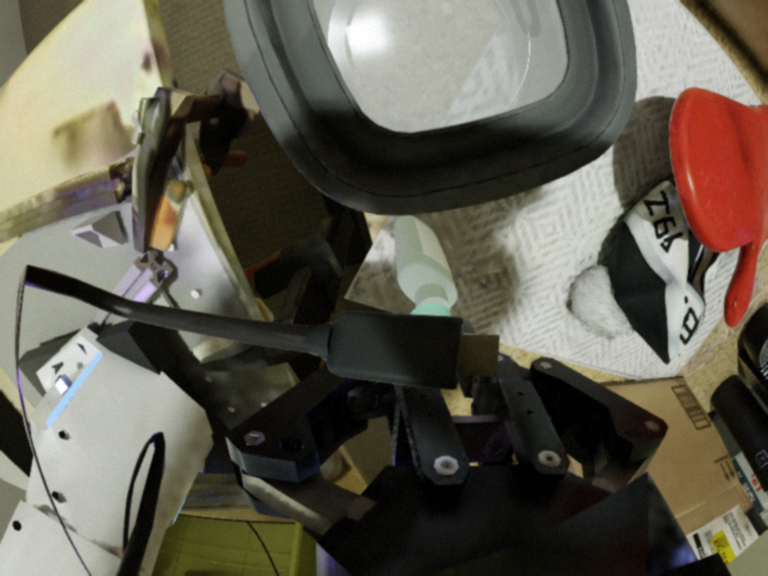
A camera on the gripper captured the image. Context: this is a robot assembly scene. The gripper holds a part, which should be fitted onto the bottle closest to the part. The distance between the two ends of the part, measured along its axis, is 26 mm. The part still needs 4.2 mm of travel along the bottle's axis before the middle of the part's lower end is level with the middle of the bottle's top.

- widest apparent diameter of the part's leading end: 44 px
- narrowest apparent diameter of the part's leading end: 33 px
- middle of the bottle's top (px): (433, 310)
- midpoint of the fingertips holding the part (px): (431, 337)
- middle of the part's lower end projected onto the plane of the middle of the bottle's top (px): (429, 315)
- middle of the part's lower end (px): (430, 319)
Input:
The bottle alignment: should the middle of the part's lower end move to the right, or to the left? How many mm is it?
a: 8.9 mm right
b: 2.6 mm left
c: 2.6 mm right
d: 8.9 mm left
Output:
c
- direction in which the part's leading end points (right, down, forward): [-0.01, -0.57, 0.82]
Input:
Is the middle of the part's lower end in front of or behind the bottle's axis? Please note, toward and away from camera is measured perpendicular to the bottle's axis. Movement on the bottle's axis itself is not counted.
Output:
behind
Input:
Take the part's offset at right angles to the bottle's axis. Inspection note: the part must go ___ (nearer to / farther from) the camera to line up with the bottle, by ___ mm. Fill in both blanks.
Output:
Nearer to, 2.0 mm
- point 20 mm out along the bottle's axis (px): (438, 335)
